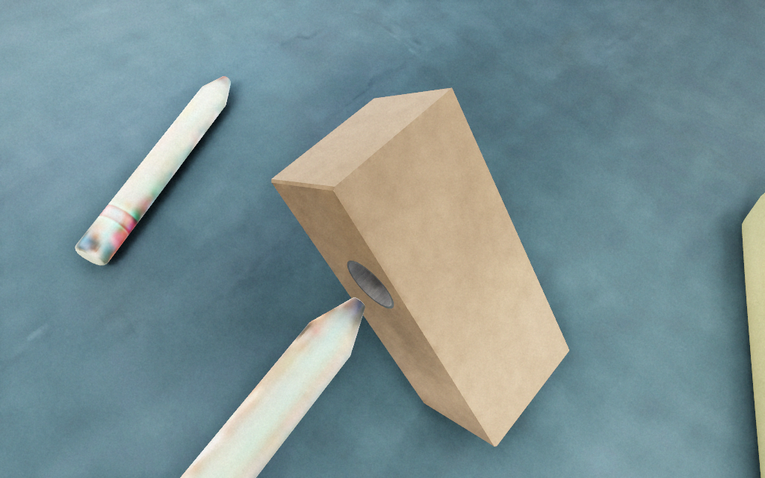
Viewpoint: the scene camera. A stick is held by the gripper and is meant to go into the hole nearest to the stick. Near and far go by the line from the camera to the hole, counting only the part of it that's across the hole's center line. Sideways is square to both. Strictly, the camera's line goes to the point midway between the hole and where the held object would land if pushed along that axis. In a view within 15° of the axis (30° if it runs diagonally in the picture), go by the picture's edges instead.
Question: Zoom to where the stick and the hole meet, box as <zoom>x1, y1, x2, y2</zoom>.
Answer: <zoom>150, 198, 430, 478</zoom>
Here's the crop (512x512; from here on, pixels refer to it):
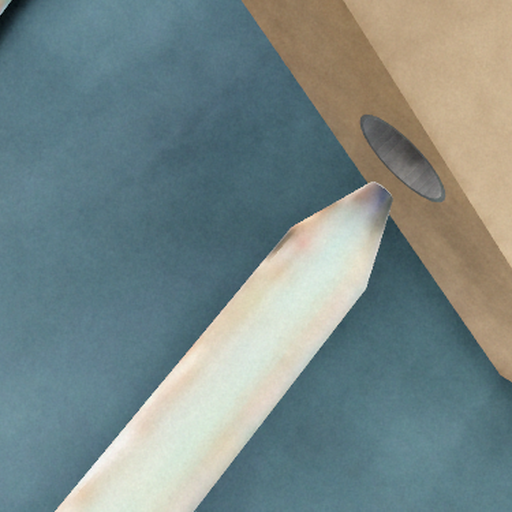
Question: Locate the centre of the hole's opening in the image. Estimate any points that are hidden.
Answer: (401, 159)
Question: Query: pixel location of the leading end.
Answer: (383, 189)
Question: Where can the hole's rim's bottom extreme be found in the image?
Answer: (439, 197)
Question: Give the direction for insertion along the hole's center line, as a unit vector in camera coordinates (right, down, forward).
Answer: [0.68, -0.64, 0.37]
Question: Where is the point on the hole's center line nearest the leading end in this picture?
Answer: (380, 179)
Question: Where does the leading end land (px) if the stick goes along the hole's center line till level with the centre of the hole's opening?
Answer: (404, 169)
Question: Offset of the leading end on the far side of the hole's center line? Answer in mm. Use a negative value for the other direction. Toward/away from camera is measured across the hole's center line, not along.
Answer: 2.4
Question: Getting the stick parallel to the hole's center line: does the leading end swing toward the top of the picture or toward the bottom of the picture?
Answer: down
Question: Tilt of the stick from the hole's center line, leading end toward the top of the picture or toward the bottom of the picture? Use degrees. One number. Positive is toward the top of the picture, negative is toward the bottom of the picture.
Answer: 7
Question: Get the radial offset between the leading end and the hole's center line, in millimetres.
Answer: 2.6 mm
